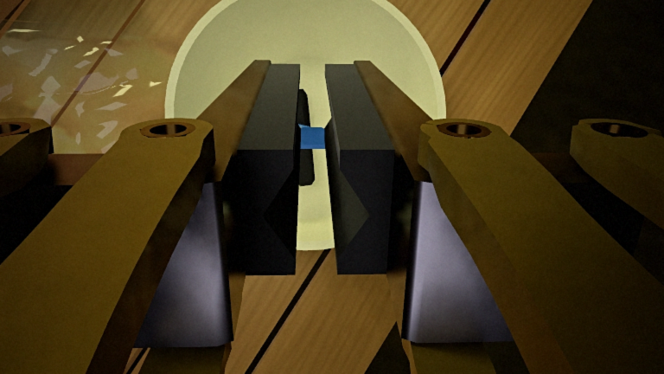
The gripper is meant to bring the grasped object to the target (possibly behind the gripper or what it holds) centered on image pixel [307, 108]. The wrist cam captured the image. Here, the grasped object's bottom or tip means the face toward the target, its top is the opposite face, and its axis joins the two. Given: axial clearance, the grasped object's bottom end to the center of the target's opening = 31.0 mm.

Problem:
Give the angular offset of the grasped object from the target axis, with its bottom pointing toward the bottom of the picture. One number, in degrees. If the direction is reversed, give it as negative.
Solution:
6
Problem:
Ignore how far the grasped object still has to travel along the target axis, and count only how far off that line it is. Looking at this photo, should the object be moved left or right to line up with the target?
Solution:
It should be moved left.
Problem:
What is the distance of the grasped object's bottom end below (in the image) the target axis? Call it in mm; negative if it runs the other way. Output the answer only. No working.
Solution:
17
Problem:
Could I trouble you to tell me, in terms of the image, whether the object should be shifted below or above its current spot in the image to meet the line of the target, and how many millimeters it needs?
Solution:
Above, 17 mm
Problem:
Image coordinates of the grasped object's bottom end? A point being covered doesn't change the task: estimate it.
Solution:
(312, 139)
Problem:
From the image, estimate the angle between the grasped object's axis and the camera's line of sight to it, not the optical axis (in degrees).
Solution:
17°
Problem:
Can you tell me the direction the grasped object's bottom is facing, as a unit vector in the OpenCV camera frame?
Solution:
[-0.05, 0.20, 0.98]
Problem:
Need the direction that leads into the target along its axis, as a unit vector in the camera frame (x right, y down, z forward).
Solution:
[-0.06, 0.09, 0.99]
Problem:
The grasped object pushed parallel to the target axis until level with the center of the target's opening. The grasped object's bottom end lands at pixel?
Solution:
(310, 156)
